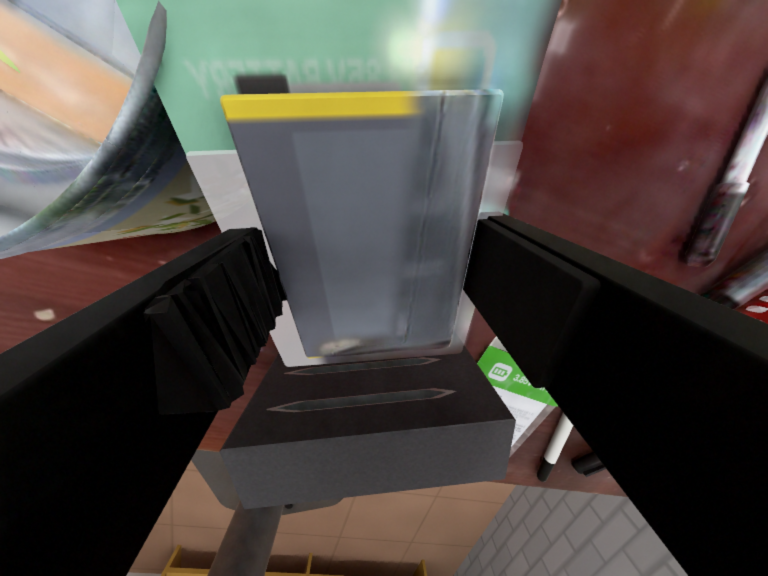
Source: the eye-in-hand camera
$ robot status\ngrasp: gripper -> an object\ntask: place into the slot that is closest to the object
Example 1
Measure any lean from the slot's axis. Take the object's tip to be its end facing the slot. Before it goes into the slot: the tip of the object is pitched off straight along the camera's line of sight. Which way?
Away from the lens
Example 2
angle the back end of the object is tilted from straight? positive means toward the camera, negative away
+15°
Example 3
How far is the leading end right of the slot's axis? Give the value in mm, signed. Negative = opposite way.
8.3
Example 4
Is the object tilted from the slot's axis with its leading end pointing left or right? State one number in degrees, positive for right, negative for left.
1
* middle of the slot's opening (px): [363, 400]
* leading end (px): [376, 360]
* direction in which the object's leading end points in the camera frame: [0.04, 0.82, 0.57]
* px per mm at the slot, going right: 2.0
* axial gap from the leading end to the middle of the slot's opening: 23.0 mm
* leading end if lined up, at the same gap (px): [358, 362]
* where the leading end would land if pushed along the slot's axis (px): [379, 398]
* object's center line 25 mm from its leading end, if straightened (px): [372, 312]
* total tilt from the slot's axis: 15°
